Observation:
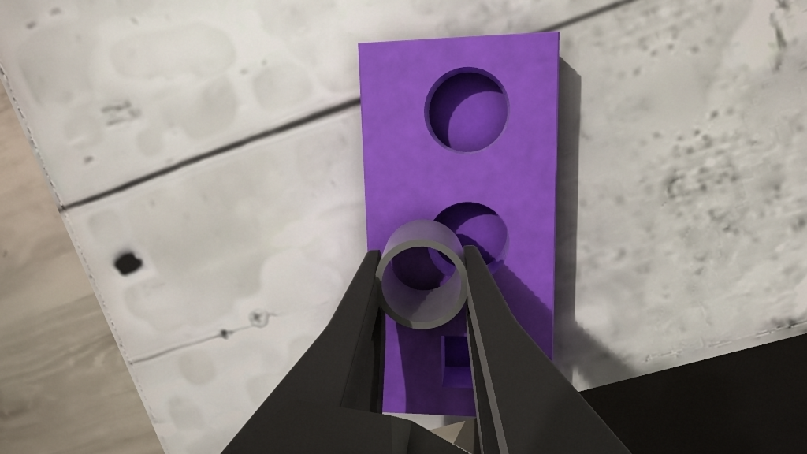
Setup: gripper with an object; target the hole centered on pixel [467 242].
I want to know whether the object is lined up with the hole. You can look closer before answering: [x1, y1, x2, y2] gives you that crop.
[280, 100, 540, 360]
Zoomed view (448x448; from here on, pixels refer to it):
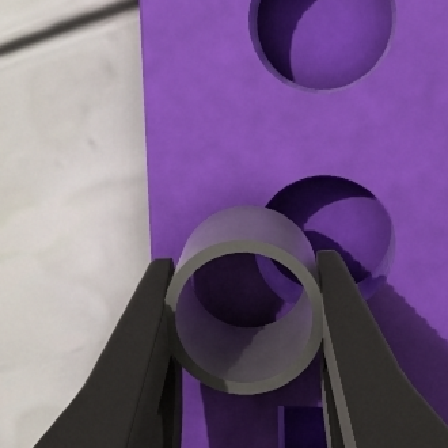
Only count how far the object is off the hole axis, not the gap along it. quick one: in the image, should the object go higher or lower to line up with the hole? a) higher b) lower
a
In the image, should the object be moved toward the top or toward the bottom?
Top
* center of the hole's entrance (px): [324, 245]
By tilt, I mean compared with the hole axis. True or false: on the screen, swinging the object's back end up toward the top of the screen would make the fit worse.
False
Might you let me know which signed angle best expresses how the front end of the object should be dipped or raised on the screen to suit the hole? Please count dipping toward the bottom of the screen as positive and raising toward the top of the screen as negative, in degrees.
+2°
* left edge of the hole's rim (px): [253, 243]
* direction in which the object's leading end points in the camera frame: [0.06, -0.21, 0.98]
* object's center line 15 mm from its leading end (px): [245, 299]
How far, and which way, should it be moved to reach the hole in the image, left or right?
12.5 mm right
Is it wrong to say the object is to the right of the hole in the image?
Yes
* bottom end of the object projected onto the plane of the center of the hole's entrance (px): [249, 268]
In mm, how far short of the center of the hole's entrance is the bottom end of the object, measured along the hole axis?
Can't tell exactly from nearly end-on: roughly 0 to 10 mm. A look from the side would help.
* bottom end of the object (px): [247, 272]
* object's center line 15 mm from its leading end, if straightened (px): [237, 296]
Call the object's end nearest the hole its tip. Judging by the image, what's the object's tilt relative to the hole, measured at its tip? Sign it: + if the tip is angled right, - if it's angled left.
-5°
